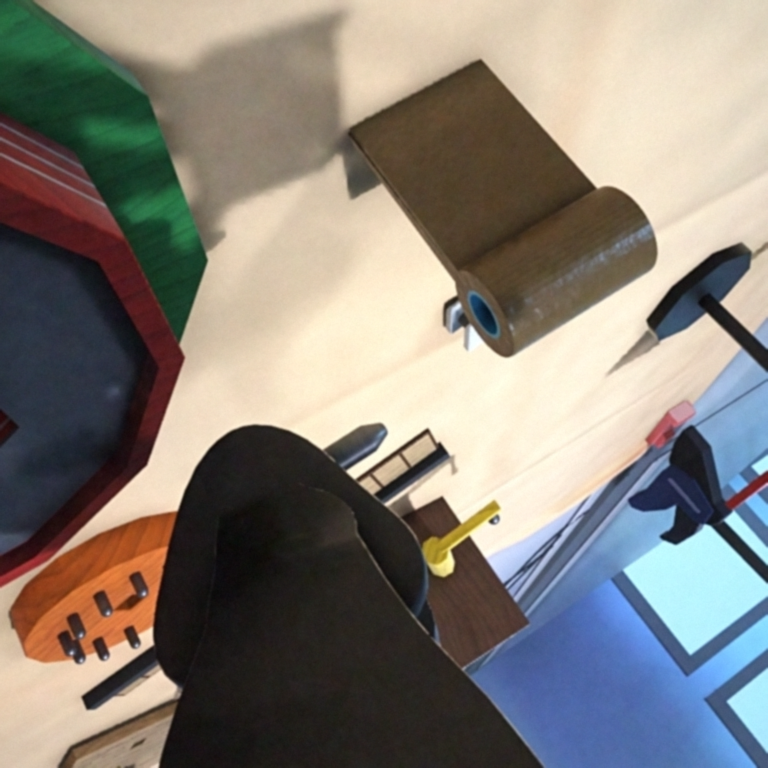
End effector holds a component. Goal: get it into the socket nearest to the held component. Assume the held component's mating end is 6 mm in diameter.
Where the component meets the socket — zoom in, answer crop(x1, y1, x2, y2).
crop(240, 230, 580, 570)
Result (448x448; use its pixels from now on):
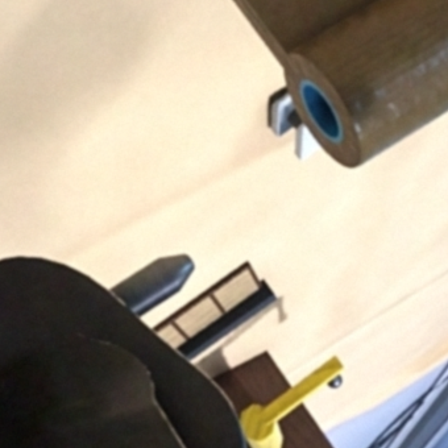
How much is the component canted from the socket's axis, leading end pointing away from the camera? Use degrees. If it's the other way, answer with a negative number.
1
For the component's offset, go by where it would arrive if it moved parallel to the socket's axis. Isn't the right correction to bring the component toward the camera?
No
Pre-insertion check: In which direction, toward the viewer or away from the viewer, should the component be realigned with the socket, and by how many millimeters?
Away from the viewer, 5.8 mm
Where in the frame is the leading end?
[191, 260]
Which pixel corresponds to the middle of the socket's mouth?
[320, 111]
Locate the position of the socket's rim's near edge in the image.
[329, 105]
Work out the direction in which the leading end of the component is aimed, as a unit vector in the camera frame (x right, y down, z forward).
[0.83, -0.52, 0.21]
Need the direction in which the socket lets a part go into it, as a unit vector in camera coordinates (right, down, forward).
[0.84, -0.51, 0.18]
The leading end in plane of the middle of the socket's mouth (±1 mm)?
no
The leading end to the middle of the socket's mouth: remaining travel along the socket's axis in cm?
3.15 cm
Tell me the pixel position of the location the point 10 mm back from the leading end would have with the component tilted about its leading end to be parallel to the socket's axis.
[134, 295]
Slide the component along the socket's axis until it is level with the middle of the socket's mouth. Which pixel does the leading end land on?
[362, 154]
